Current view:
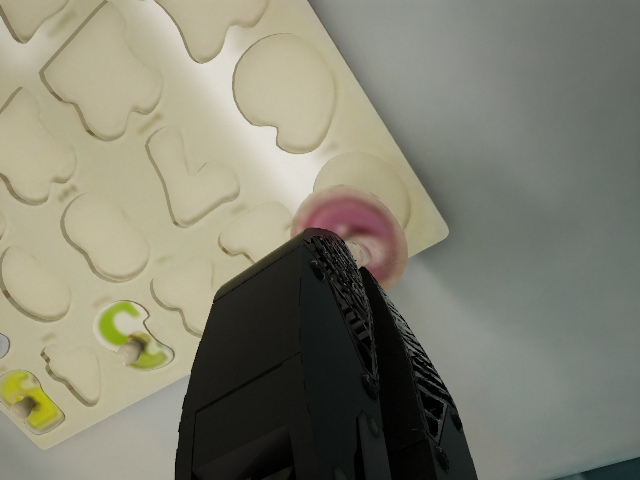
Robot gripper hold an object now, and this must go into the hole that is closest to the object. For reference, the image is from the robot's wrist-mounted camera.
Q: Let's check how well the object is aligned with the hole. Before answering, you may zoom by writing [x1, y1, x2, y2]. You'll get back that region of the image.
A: [240, 70, 490, 320]
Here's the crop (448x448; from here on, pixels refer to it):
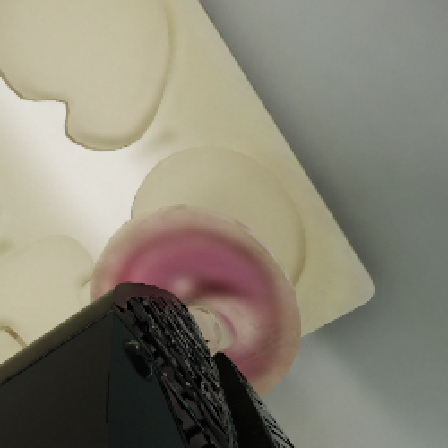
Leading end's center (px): x=198, y=306
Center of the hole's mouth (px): x=217, y=239
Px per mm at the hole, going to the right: 4.2
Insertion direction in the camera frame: [0.17, -0.37, 0.92]
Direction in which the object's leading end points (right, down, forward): [0.15, -0.44, 0.89]
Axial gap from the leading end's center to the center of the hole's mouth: 35.2 mm
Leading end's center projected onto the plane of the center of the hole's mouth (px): x=213, y=253
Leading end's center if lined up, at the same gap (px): x=203, y=290

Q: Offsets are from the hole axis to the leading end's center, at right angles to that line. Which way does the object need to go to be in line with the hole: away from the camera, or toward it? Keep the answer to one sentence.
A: It needs to go toward the camera.

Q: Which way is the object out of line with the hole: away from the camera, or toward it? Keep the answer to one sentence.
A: It is out of line away from the camera.

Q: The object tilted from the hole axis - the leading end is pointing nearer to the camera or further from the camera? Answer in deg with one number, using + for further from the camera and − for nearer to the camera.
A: -4

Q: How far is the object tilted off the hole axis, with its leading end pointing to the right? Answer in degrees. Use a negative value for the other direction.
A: -2
